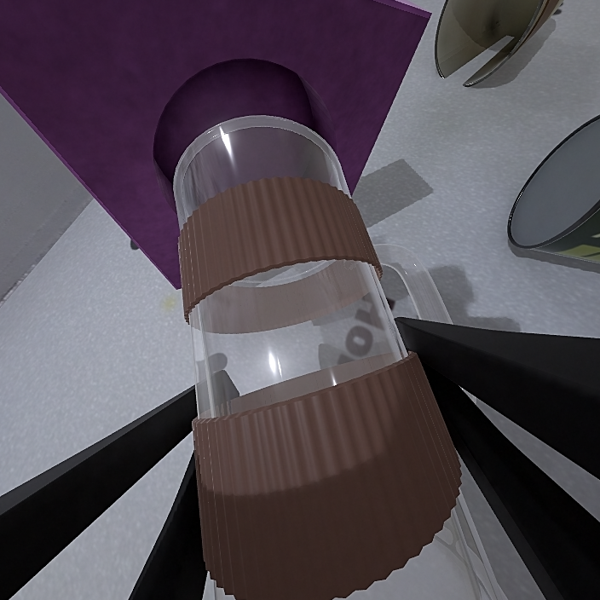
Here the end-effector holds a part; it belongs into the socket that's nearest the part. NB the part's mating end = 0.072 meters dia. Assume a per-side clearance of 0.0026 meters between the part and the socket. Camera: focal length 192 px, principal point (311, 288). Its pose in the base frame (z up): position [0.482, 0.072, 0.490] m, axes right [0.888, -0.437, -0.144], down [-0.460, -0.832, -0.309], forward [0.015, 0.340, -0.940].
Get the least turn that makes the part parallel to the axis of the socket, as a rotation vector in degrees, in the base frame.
[0, 0, 11]

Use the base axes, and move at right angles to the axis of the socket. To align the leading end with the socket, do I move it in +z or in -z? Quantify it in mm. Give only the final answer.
+z, 5 mm

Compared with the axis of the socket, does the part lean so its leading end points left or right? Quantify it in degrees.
right, 11 degrees

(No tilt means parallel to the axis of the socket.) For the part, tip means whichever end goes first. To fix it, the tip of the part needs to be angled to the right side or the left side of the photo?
It needs to be angled to the left side.

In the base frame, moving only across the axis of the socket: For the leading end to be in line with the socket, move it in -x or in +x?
+x

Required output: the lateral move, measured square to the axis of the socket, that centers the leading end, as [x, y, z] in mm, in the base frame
[1.9, 0.0, 4.9]

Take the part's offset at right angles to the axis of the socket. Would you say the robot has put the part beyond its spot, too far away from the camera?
Yes

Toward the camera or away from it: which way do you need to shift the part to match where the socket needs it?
Toward

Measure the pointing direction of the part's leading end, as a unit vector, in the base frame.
[0.19, 0.98, -0.01]
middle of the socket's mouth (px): (261, 185)
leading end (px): (268, 207)
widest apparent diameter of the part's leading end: 169 px
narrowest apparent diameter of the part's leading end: 138 px
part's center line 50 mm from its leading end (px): (293, 307)
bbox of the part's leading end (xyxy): [174, 113, 342, 251]
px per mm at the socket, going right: 2.2
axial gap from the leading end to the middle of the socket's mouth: 9 mm
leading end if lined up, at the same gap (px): (268, 197)
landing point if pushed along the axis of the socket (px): (262, 195)
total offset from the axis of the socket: 5 mm
